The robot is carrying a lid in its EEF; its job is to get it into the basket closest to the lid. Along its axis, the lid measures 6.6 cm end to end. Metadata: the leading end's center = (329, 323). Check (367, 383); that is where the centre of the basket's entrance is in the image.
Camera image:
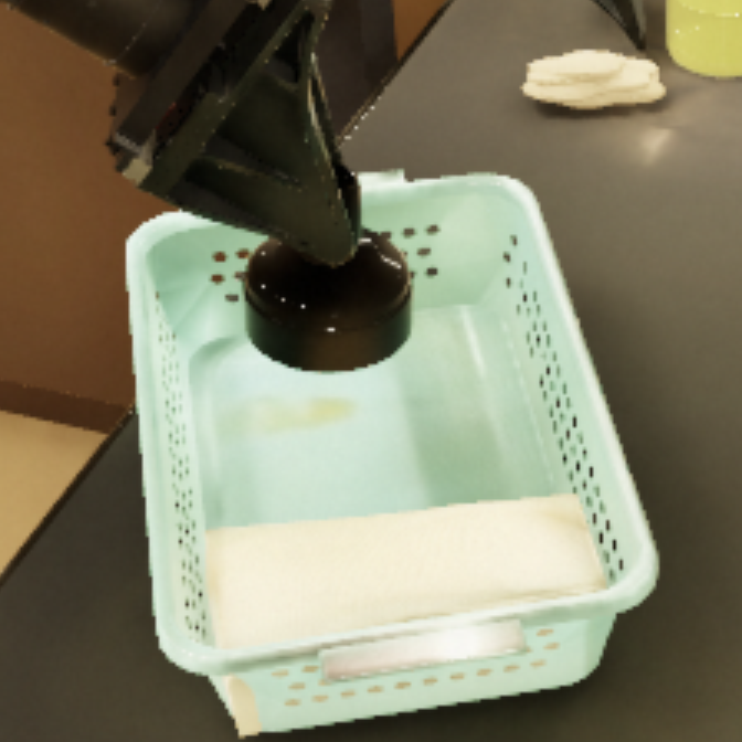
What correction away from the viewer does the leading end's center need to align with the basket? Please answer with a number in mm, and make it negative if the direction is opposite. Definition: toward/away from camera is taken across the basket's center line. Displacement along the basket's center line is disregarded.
-25.9
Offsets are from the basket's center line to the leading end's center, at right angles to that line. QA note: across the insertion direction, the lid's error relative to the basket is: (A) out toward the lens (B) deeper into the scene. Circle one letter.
B
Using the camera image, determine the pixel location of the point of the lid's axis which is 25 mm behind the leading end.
(327, 270)
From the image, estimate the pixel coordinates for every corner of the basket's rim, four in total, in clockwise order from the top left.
(134, 221), (516, 173), (654, 583), (173, 658)
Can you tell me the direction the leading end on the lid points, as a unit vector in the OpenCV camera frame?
[-0.06, 0.73, 0.68]
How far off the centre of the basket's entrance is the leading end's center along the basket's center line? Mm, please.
11.8 mm
